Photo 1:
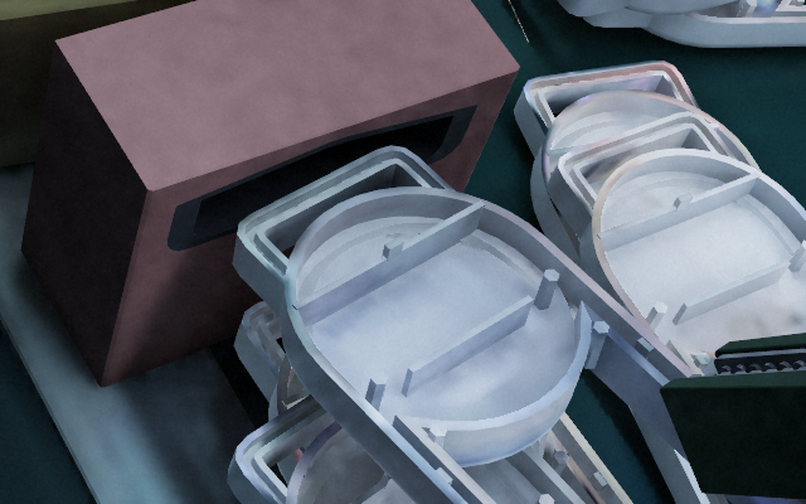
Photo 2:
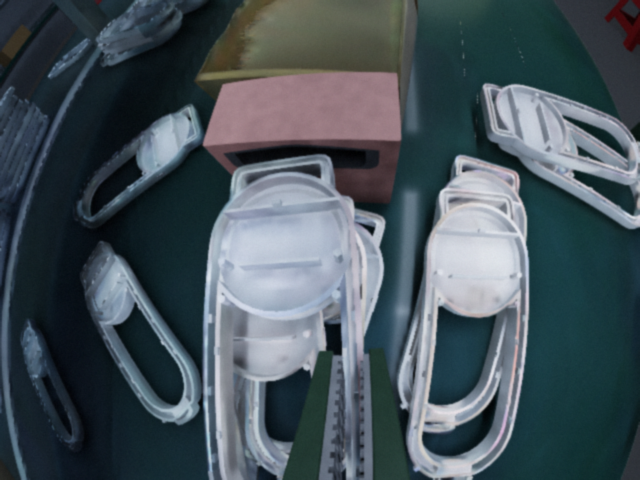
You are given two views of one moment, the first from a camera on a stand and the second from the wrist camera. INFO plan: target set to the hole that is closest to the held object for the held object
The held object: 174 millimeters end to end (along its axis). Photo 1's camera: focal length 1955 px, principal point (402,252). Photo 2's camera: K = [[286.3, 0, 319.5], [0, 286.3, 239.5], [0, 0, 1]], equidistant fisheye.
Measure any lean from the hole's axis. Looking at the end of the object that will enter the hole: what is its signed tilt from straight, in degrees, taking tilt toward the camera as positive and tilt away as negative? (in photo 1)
-2°
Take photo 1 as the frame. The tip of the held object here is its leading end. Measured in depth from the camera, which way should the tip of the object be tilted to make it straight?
Toward the camera
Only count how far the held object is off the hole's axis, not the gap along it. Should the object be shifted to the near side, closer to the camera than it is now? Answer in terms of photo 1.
No
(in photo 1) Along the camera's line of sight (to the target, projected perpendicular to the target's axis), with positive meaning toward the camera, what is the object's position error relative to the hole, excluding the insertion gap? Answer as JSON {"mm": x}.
{"mm": 4.0}
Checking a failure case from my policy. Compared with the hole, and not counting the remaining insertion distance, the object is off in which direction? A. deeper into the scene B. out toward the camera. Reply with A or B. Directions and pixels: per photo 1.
B
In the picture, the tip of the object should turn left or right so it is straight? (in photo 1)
right
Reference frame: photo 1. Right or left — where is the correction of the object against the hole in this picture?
Right
